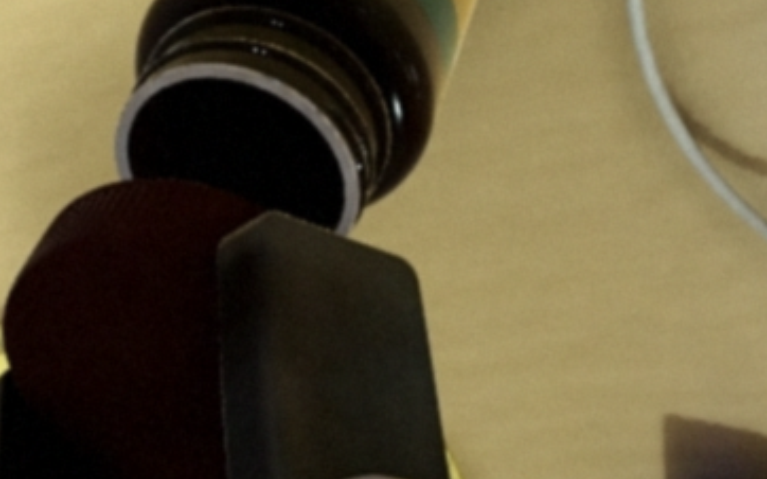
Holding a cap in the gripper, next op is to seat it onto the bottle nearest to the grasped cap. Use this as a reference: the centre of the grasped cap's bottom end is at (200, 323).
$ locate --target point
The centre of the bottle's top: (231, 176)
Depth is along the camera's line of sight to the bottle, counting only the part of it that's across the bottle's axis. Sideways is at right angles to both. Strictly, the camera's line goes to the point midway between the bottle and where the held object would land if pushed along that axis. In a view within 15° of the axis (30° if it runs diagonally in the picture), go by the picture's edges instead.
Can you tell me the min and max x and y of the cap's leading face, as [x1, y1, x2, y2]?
[38, 177, 377, 452]
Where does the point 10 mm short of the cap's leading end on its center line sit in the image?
(168, 386)
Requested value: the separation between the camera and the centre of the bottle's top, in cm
16.6 cm
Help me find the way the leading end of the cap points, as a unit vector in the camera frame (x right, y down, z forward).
[0.35, -0.52, 0.78]
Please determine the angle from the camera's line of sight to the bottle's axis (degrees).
41 deg
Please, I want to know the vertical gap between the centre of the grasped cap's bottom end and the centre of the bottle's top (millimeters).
29.8 mm
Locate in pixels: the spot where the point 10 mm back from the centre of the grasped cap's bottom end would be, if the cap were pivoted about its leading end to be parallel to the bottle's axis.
(169, 385)
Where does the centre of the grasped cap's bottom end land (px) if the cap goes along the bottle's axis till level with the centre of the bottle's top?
(276, 172)
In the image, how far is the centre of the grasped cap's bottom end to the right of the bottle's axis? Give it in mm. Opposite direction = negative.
5.0
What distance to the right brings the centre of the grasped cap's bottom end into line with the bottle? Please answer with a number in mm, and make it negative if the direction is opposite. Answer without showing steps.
-5.0
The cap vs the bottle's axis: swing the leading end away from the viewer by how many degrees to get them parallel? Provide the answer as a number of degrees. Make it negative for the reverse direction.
1
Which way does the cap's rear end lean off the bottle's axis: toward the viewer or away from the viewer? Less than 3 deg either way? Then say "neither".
neither
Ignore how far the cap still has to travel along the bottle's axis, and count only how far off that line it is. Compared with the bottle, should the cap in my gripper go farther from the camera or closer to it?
It should go farther from the camera.
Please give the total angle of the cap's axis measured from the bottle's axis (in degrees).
1 deg
